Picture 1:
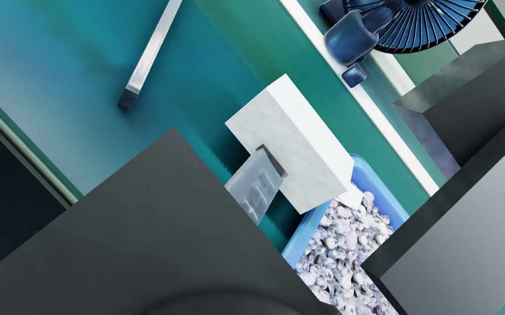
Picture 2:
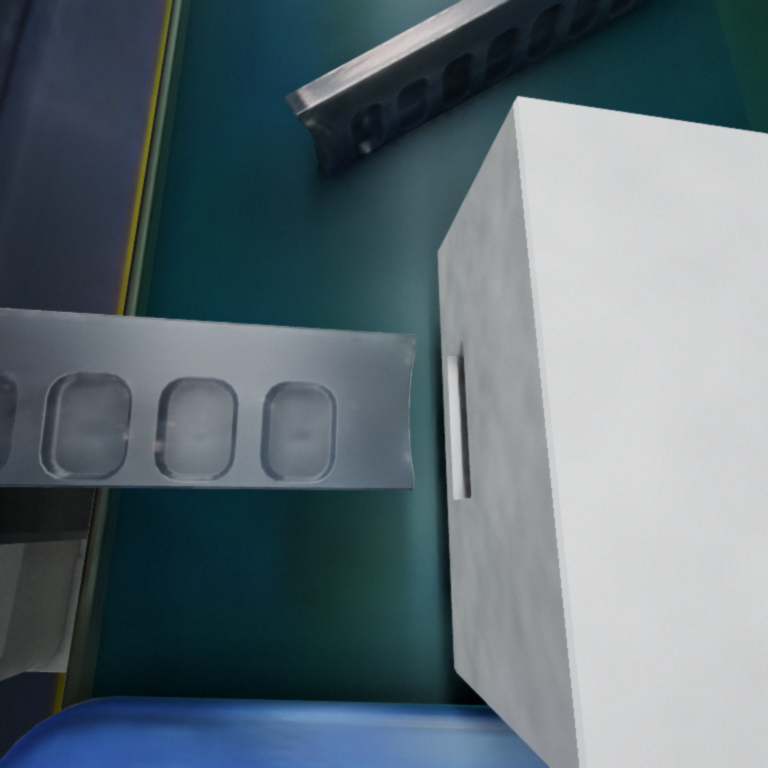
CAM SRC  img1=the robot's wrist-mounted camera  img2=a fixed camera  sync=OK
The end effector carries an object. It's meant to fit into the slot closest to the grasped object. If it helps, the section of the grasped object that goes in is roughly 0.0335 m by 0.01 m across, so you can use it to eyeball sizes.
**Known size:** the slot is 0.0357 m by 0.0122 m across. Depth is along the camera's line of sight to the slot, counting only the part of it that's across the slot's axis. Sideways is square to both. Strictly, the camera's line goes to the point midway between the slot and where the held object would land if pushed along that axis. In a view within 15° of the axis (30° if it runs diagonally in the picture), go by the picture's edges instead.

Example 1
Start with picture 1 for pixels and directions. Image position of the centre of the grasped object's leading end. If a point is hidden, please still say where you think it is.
(268, 166)
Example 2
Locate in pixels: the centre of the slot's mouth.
(271, 162)
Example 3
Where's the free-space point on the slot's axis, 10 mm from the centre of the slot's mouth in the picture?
(267, 168)
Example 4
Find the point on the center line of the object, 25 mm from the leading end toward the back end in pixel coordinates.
(258, 181)
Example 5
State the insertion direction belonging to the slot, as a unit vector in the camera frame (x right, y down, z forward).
[0.36, -0.42, 0.83]
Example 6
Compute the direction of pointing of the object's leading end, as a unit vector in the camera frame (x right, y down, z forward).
[0.36, -0.42, 0.84]
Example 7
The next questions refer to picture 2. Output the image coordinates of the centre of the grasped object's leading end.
(410, 412)
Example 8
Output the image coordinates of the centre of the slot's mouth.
(458, 420)
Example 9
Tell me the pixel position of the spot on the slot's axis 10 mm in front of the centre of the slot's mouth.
(416, 419)
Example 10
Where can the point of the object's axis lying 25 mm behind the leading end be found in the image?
(297, 408)
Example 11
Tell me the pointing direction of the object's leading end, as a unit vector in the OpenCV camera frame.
[0.99, 0.04, 0.16]
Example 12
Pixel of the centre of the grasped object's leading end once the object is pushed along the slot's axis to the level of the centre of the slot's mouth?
(462, 413)
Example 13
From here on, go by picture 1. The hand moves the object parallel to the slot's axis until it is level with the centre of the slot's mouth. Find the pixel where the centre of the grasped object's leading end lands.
(273, 160)
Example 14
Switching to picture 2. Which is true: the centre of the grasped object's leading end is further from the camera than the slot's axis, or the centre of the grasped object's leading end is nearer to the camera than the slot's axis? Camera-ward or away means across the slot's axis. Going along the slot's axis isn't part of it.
nearer
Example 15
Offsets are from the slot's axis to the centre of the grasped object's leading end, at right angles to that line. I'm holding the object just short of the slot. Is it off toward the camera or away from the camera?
It's off toward the camera.
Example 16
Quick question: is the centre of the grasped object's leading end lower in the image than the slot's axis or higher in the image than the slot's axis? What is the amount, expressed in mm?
higher, 2 mm
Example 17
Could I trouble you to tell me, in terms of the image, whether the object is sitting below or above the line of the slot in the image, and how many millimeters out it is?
Above, 2 mm
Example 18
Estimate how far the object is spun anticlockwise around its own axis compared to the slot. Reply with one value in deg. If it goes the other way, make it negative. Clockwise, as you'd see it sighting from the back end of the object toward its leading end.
-8
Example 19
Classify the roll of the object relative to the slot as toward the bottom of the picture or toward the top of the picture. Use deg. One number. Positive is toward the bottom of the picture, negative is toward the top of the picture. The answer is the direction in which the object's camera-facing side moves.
8
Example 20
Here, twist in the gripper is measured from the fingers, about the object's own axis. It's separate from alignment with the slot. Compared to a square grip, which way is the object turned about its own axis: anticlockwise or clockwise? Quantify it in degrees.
clockwise, 8 degrees
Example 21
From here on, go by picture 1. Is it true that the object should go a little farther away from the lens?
Yes
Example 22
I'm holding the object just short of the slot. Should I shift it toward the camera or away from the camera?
I should shift it away from the camera.
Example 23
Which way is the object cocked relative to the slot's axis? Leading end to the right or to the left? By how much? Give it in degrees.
0 degrees
